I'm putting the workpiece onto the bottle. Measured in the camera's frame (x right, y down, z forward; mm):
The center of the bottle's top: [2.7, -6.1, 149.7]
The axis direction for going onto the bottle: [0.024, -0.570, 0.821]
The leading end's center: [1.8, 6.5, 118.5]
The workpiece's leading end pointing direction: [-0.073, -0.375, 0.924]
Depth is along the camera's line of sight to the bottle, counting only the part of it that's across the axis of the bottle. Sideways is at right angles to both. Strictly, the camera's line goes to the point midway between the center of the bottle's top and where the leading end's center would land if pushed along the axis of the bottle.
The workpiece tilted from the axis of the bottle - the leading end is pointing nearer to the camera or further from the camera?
further
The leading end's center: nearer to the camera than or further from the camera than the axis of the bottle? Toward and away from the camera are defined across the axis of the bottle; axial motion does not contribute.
nearer
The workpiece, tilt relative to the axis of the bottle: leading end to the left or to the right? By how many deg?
left, 5°
